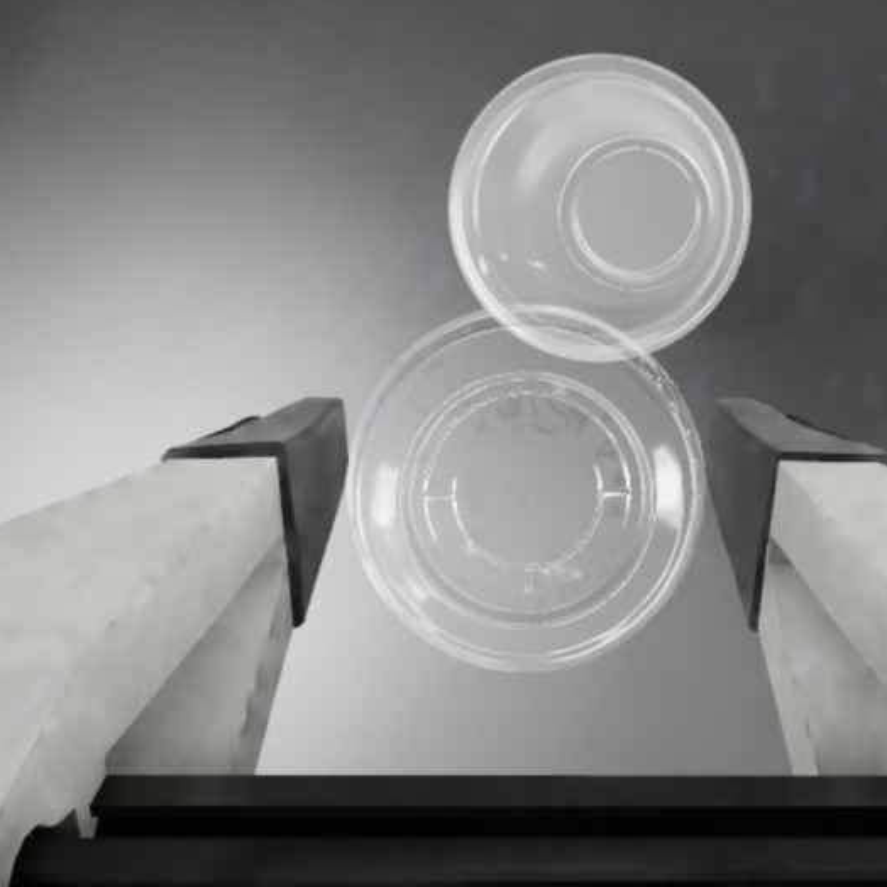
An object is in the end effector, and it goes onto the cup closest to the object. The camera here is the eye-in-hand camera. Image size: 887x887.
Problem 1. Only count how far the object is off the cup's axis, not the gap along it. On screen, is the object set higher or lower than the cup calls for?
lower
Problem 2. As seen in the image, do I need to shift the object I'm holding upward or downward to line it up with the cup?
upward
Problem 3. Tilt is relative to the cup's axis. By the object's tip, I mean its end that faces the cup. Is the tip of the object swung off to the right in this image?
No.
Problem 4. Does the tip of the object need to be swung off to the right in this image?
Yes.
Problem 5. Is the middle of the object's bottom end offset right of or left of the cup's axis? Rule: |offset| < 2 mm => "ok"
left
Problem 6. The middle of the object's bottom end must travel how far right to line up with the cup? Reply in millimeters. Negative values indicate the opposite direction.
6.2
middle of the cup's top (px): x=594, y=207
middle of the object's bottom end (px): x=526, y=486
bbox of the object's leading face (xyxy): [347, 304, 703, 669]
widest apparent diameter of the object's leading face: 368 px
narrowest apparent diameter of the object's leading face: 356 px
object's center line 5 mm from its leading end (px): x=526, y=493
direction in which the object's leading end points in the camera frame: [-0.04, 0.02, 1.00]
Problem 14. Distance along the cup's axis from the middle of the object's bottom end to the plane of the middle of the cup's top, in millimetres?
Unclear from nearly end-on: probably 4 to 23 mm. A side view would help.
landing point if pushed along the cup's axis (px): x=552, y=467
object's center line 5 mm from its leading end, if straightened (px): x=516, y=494
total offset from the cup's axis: 37.6 mm
